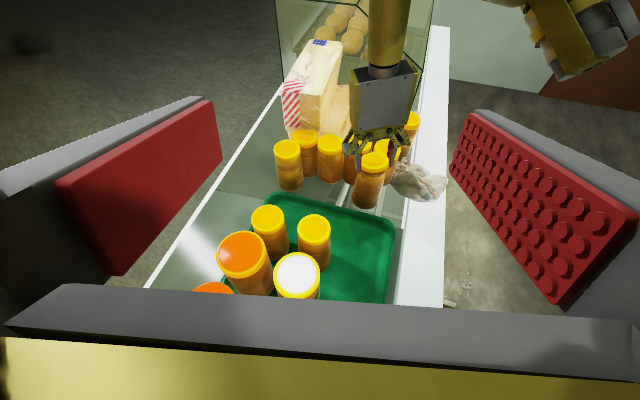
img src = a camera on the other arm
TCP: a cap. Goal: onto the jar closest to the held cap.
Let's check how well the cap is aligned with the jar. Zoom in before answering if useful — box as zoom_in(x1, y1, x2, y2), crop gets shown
zoom_in(340, 120, 440, 220)
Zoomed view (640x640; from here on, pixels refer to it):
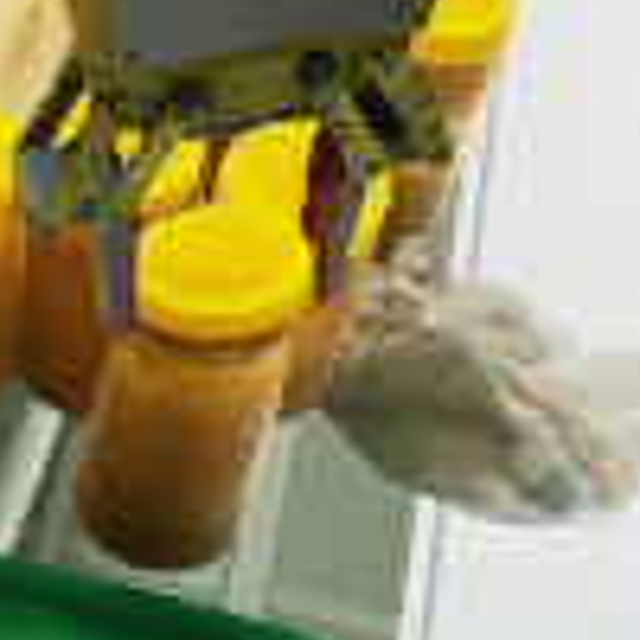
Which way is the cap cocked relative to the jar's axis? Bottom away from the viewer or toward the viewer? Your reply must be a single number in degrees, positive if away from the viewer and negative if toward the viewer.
-9
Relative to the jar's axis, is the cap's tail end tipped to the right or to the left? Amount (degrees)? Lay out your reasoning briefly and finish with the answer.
Bottom at (217, 283)
10 mm back along its center line: (217, 257)
If it were straight, that would be at (223, 262)
The difference has a component of 6.6 px to the left
At about 3.18 px/mm, that's 6.6 / 3.18 = 2.1 mm
Its tail end leans asin(2.1 / 10) = 12° that way, so its bottom points to the right
Answer: left, 12°
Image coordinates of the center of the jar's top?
(214, 296)
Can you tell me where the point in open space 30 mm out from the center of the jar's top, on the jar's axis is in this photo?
(231, 230)
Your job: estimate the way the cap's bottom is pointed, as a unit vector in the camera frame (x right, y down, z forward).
[0.13, 0.74, 0.66]
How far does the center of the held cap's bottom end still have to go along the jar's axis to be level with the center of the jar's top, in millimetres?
Can't tell exactly from this far: about 0 to 22 mm. A closer look would help.
